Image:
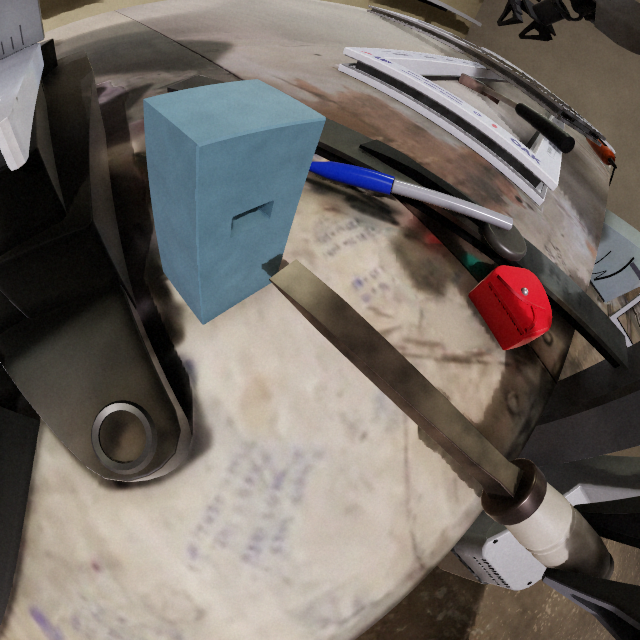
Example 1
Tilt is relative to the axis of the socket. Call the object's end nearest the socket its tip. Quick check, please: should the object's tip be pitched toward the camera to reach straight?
No
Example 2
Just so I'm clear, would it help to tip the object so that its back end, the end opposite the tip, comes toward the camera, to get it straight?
Yes
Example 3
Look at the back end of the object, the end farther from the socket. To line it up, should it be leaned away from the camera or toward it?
Toward it
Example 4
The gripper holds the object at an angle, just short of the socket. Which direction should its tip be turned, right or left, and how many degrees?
Right, 2 degrees
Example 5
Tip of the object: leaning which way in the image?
Left
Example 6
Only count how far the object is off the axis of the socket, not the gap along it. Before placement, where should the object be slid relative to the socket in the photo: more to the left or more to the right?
It should be slid more to the right.
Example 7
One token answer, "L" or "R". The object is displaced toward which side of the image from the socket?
L
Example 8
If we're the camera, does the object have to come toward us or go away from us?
away from us
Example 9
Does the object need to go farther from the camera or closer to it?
Farther from the camera, by 0.9 mm.
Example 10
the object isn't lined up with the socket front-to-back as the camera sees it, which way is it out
forward, toward the camera
